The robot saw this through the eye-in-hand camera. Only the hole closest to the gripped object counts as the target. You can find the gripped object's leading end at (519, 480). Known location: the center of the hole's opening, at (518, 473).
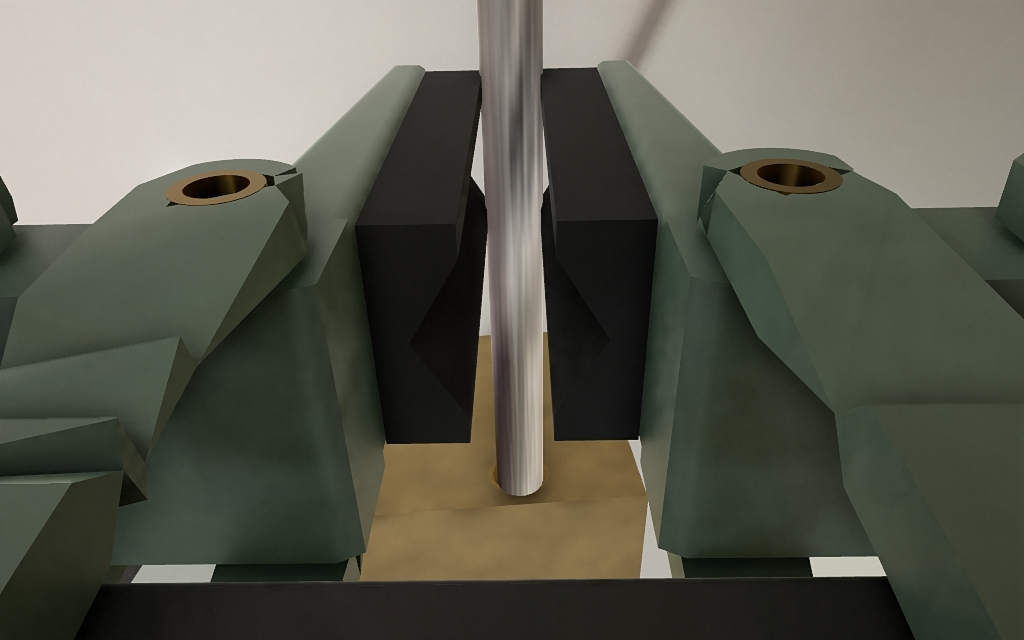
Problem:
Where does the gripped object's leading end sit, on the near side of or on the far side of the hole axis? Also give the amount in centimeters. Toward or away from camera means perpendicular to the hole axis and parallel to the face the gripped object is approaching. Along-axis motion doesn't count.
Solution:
Near side, 0.32 cm
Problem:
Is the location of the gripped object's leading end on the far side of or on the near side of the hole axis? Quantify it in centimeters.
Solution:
Near side, 0.32 cm
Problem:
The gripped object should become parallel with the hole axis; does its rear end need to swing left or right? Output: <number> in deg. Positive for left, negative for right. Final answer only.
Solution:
-0.5
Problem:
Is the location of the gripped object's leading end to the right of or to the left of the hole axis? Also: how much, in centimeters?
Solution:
Right, 0.02 cm
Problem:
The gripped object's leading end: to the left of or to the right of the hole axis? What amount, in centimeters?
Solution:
Right, 0.02 cm
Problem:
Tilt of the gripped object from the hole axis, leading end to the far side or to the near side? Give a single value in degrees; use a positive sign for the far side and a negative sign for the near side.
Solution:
0.6
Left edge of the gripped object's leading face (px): (496, 481)
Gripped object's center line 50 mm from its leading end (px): (514, 222)
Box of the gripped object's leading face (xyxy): [497, 464, 543, 497]
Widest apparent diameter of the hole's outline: 52 px
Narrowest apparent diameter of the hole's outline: 35 px
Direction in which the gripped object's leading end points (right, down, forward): [0.02, 0.86, 0.51]
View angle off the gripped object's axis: 46.6°
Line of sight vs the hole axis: 47.8°
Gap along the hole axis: 0.11 cm
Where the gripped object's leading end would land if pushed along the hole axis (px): (520, 485)
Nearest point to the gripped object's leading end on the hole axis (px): (518, 468)
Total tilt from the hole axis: 0.8°
